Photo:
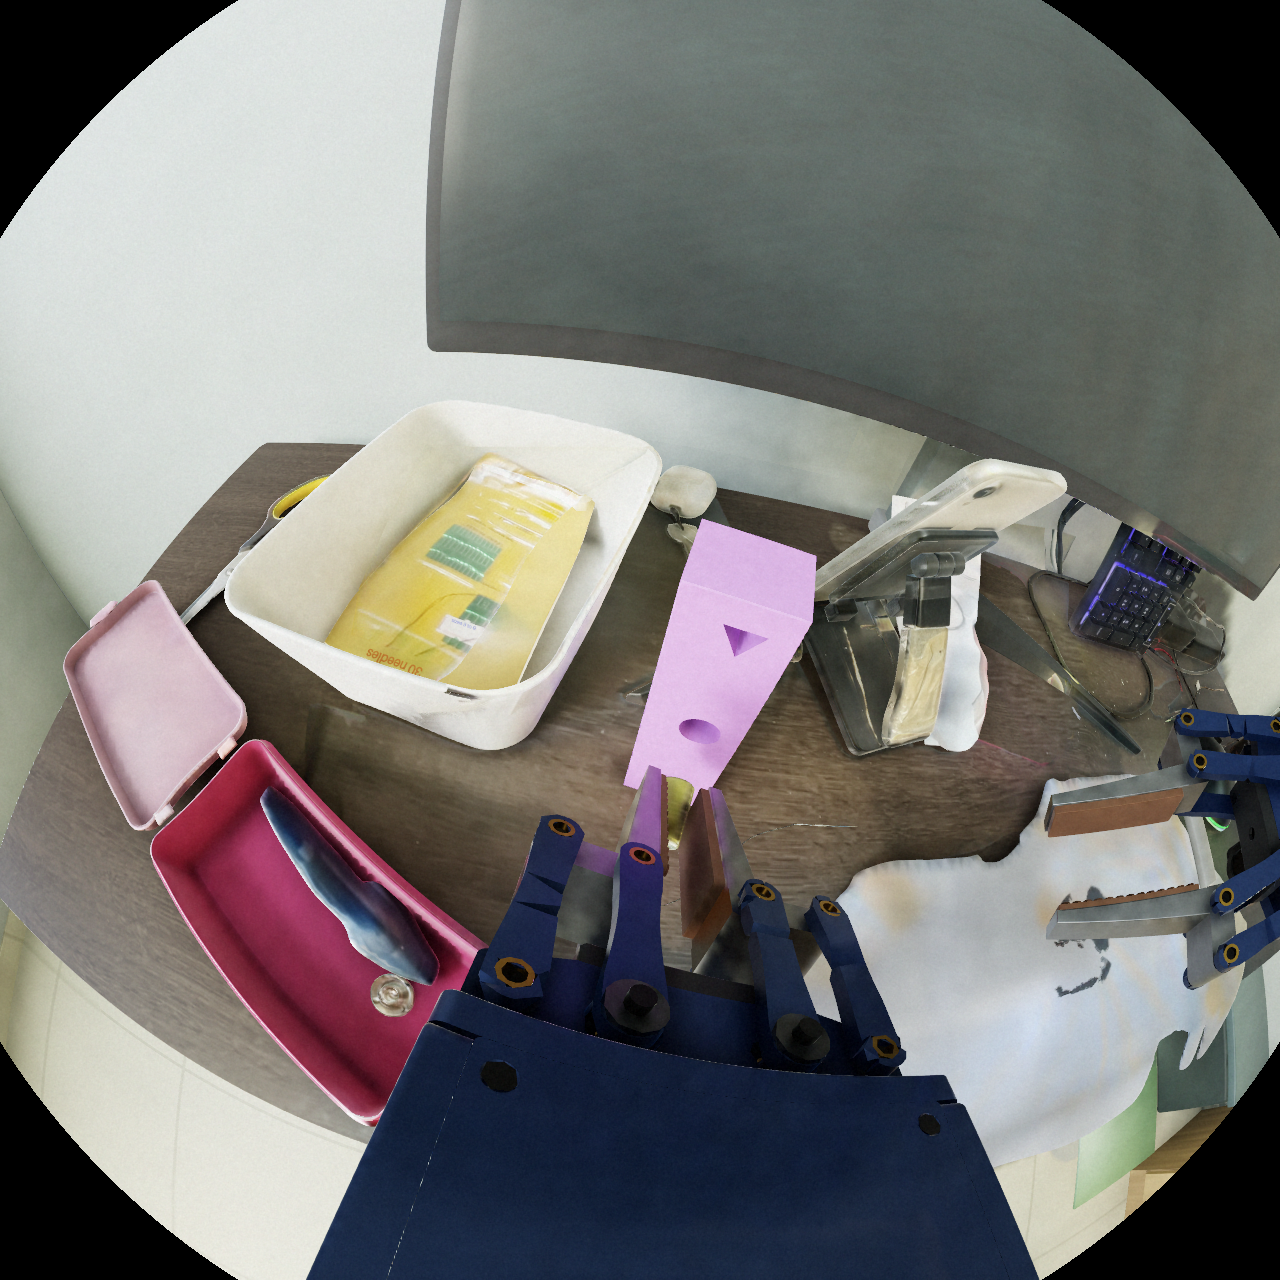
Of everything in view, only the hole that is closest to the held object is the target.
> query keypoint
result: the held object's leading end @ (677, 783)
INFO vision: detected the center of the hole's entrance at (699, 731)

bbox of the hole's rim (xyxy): [678, 719, 720, 743]
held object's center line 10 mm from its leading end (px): (670, 809)
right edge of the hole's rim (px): (720, 737)
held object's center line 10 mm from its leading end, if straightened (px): (670, 808)
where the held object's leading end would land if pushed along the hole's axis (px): (692, 729)

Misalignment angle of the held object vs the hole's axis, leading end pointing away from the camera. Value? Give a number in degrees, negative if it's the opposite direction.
-7
